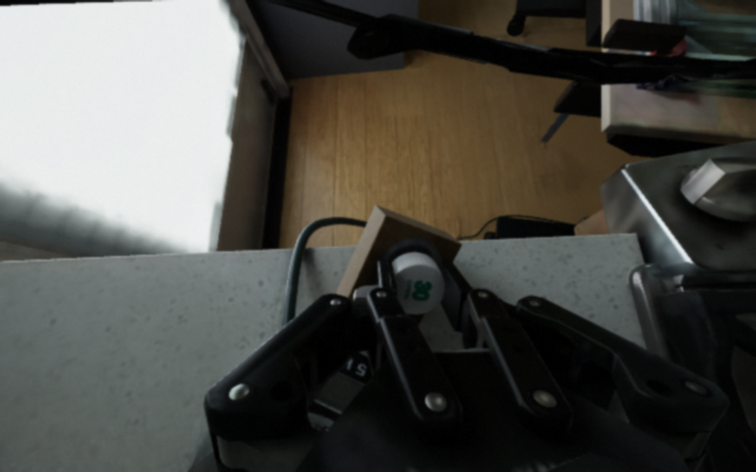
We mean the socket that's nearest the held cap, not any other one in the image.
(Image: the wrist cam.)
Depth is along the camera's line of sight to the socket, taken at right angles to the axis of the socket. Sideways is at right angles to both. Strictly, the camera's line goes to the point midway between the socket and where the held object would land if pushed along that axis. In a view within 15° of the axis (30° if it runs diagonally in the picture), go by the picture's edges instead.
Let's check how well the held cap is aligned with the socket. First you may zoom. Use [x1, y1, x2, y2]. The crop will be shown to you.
[350, 210, 470, 330]
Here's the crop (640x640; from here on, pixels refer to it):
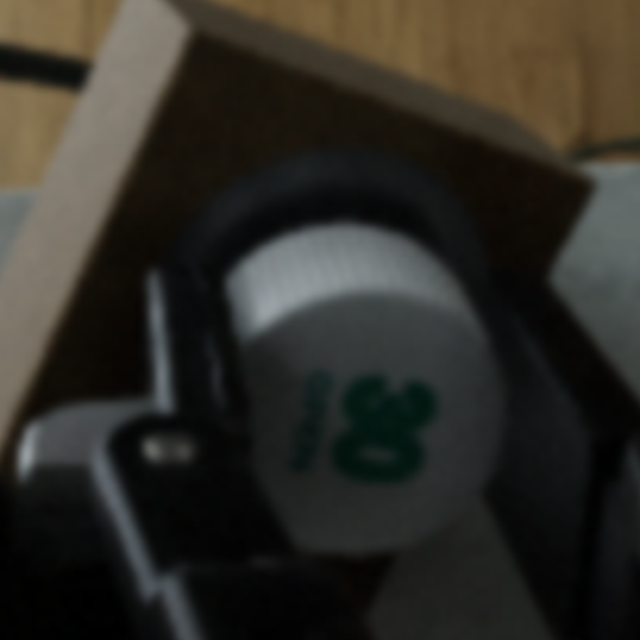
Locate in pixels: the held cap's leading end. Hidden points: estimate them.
[335, 354]
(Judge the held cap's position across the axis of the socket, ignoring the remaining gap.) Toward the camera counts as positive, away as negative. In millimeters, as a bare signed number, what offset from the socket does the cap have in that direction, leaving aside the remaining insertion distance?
-1.8
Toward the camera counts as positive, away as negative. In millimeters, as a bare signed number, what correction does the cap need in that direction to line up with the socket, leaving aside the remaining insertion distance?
1.8
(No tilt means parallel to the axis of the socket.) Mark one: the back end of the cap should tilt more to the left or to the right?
right
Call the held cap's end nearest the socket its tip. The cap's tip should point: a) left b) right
a
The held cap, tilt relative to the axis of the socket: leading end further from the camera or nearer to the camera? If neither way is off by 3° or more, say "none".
further
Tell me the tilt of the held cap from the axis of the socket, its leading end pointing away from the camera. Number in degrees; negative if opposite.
10
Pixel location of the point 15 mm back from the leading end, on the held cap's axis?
[359, 423]
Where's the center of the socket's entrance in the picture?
[318, 319]
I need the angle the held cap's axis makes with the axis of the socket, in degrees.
13°
